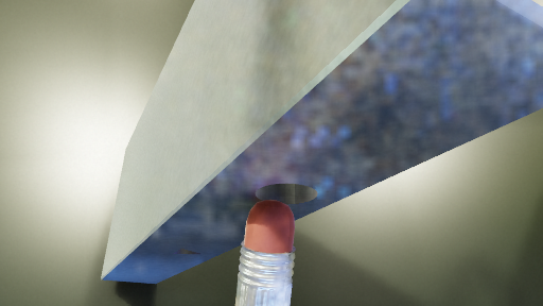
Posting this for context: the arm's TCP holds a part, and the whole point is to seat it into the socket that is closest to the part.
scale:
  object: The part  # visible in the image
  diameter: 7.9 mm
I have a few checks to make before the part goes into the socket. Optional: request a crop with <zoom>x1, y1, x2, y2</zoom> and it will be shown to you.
<zoom>190, 120, 360, 290</zoom>
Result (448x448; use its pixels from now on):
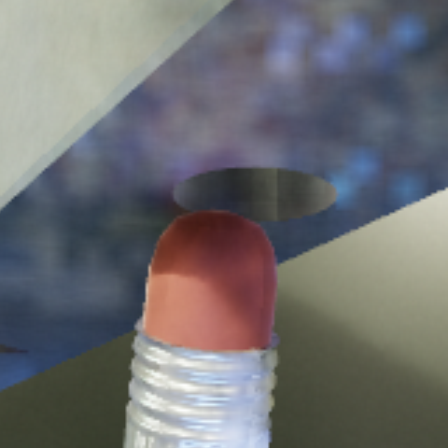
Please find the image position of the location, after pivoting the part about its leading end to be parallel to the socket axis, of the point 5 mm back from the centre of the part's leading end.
[218, 309]
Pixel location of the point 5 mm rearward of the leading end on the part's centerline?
[209, 308]
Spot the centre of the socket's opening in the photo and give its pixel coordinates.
[254, 196]
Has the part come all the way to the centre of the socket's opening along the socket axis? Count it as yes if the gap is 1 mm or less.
Yes
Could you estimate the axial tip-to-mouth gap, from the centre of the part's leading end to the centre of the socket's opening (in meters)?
0.0007 m
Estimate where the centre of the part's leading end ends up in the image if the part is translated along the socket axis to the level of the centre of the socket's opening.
[220, 199]
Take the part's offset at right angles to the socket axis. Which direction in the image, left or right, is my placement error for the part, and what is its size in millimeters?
Left, 1.8 mm
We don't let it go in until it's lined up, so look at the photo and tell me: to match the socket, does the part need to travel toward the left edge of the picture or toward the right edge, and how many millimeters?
Toward the right edge, 1.8 mm
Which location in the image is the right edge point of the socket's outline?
[337, 197]
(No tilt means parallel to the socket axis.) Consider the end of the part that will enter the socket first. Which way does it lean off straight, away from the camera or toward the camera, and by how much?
Toward the camera, 27°
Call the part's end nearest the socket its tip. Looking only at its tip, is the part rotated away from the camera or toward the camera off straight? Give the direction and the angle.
Toward the camera, 27°
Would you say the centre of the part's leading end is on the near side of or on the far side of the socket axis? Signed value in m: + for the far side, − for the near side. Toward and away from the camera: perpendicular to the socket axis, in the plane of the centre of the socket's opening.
0.0005
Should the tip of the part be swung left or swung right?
It should be swung left.
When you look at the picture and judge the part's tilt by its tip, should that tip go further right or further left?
The tip should go further left.
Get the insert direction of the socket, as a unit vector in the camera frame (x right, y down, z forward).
[0.02, -0.90, 0.43]
